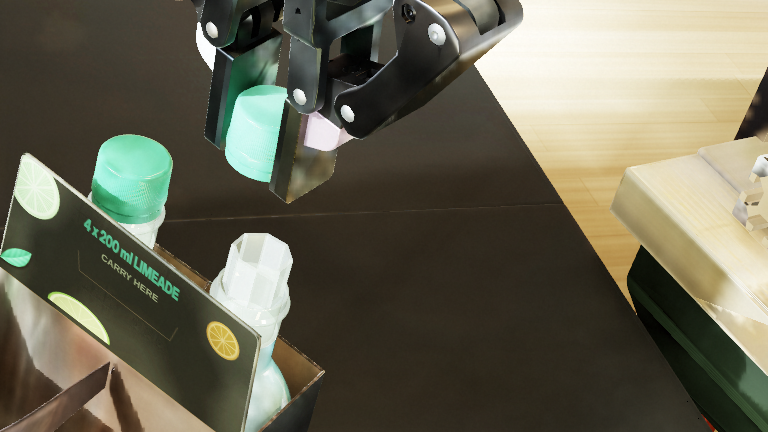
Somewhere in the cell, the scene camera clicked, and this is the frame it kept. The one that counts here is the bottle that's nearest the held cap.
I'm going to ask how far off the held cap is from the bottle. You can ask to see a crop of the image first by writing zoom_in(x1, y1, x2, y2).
zoom_in(70, 50, 300, 280)
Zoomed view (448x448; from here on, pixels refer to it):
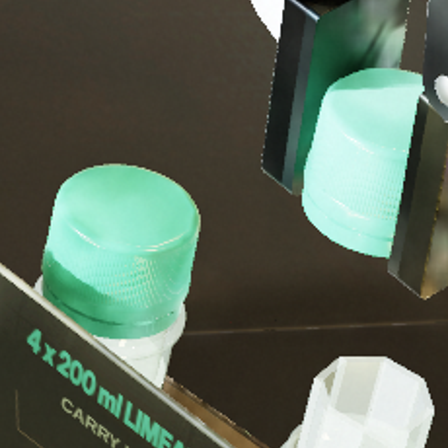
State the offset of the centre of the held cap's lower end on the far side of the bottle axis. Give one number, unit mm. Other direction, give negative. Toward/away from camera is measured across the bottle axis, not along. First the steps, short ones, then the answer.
Leading end at (377, 210), bottle at (374, 394)
Gap along the axis ≈ 32.8 mm
Pushed straight on, it lands at (337, 365)
Its miss has a component of 18.9 px to the far side
Scale that way ≈ 3.83 px/mm
Offset = 18.9 / 3.83 = 4.9 mm
So: 4.9
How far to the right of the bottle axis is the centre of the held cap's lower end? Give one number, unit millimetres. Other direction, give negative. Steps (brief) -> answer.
Leading end at (377, 210), bottle at (374, 394)
Gap along the axis ≈ 32.8 mm
Pushed straight on, it lands at (337, 365)
Its miss has a component of 42.8 px left
Scale that way ≈ 6.07 px/mm
Offset = 42.8 / 6.07 = 7.1 mm
So: -7.1
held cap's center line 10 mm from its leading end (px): (389, 160)
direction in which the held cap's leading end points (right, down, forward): [-0.23, 0.77, 0.59]
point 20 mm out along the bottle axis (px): (399, 301)
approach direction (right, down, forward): [-0.24, 0.76, 0.60]
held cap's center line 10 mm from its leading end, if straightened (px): (390, 161)
